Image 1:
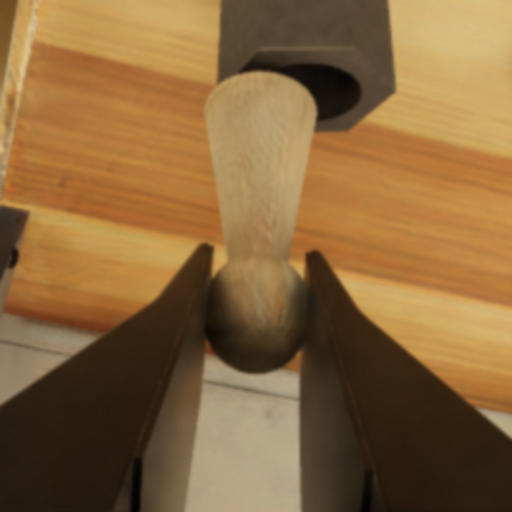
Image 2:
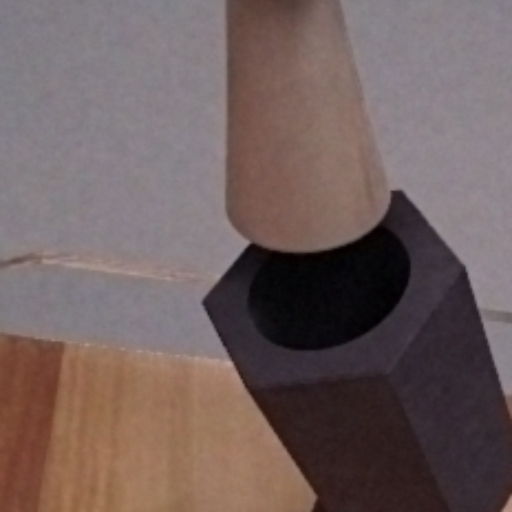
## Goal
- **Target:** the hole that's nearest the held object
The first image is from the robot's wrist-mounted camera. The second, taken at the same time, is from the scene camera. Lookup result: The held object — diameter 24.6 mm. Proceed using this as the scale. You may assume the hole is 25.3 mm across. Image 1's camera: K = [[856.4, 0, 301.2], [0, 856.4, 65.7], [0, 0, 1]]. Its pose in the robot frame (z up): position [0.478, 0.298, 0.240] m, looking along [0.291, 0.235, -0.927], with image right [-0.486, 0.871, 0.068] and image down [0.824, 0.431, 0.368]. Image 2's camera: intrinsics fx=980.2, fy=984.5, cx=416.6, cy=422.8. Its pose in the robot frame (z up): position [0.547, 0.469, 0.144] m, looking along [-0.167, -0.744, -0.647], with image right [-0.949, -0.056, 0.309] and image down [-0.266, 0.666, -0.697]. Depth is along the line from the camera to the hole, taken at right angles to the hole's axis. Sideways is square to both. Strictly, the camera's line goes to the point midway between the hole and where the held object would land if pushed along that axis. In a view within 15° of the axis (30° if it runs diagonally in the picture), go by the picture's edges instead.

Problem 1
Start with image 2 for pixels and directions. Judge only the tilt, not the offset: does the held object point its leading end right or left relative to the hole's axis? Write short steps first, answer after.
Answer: Leading end at (308, 202)
30 mm back along its center line: (283, 6)
If it were straight, that would be at (228, 26)
The difference has a component of 58.0 px right
At about 7.95 px/mm, that's 58.0 / 7.95 = 7.3 mm
Its back end leans asin(7.3 / 30) = 14° that way, so its leading end points left
Final answer: left

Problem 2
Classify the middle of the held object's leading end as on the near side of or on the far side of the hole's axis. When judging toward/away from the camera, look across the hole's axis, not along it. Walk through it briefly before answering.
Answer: Image 2: leading end at (308, 202), hole at (327, 282)
Image 1: leading end at (260, 110), hole at (306, 94)
Let g be the gap along the axis, d the offset away from image 2's camera, and s the offset to the right in image 2
s ≈ 2.5 mm
In image 2 it looks 11.9 mm out along the axis: 0.73 g + 0.69 d - 0.01 s = 11.9
In image 1 it looks -10.2 mm across the axis (right is positive): -0.99 d + 0.12 s = -10.2
Solving: g = 6.3 mm, d = 10.6 mm
Final answer: far side

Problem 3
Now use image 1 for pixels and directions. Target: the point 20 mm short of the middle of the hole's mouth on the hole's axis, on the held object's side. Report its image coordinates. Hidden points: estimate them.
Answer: (308, 172)

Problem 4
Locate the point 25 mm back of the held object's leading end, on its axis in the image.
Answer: (259, 199)

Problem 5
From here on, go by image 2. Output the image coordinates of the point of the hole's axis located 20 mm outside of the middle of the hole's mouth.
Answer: (279, 181)

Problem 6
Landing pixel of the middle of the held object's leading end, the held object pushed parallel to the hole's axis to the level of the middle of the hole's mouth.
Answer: (322, 232)

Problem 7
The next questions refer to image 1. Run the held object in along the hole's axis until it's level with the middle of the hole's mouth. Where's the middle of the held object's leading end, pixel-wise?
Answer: (261, 86)

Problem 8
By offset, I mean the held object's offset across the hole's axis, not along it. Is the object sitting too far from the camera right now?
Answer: No

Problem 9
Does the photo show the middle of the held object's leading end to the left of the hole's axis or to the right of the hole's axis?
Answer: left

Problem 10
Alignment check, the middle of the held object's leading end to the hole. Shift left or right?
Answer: right
